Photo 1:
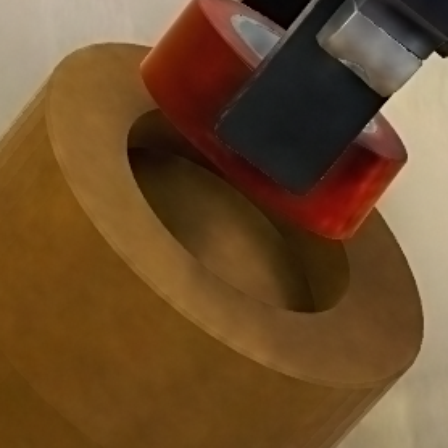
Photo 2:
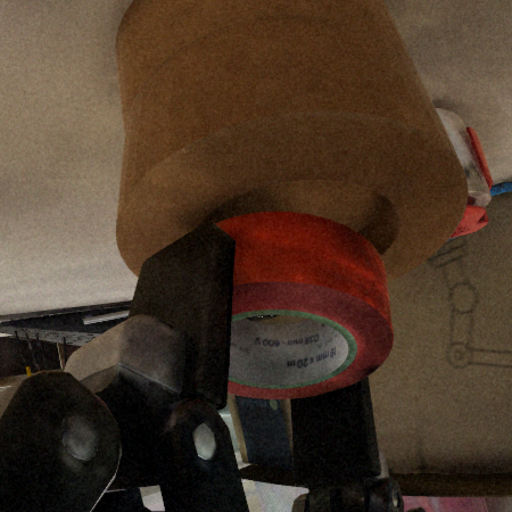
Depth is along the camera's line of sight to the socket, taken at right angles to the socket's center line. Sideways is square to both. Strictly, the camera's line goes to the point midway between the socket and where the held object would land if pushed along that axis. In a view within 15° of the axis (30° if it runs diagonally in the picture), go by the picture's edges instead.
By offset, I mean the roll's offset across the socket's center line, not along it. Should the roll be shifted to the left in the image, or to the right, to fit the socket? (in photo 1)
It should be shifted to the right.
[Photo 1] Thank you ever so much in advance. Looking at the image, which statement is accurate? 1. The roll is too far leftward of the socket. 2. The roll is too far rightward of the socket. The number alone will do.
1
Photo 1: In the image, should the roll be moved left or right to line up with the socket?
Right
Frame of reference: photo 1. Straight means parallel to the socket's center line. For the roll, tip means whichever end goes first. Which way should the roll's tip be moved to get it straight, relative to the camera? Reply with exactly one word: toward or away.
away
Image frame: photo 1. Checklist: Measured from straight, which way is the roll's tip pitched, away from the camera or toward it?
The tip is pitched 15° toward the camera.
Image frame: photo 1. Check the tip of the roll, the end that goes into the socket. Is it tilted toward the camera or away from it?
Toward the camera
